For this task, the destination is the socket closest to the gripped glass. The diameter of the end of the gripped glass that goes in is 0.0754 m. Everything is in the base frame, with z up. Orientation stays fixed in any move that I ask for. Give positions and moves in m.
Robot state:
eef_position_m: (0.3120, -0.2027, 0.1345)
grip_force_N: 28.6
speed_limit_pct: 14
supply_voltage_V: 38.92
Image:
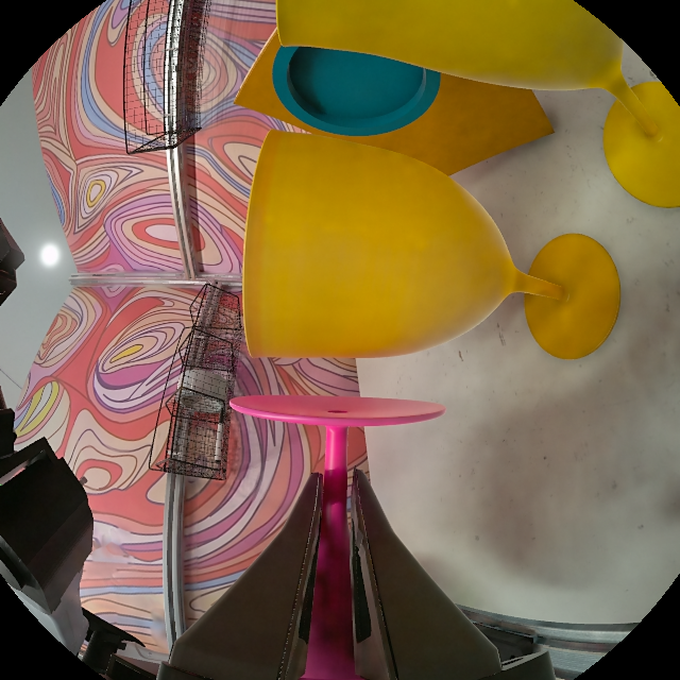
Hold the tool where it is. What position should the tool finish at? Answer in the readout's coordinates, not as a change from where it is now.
(0.3120, -0.2027, 0.1345)
